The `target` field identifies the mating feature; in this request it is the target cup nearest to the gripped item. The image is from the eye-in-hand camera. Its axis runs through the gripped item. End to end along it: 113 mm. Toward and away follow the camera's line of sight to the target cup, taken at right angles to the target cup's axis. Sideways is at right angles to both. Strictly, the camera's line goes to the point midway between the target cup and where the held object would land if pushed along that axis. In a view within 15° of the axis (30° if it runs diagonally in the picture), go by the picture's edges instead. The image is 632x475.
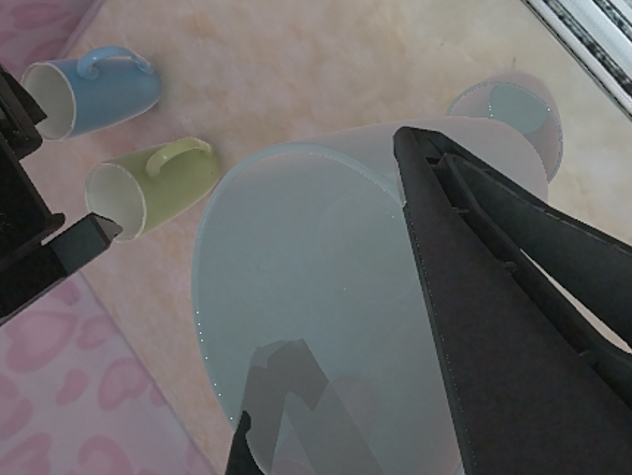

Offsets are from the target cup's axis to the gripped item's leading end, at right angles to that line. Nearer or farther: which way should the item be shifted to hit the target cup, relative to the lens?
Farther
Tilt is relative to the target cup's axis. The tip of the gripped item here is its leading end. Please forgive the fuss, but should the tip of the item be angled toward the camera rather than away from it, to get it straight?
Yes
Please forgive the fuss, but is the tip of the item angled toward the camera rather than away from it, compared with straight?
No
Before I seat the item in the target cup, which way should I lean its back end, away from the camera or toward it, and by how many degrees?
Away from the camera, by 2 degrees.
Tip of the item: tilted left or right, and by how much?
Right by 10°
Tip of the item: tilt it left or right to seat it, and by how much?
Left by 10°
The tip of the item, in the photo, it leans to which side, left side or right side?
right
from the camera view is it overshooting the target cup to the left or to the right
to the right
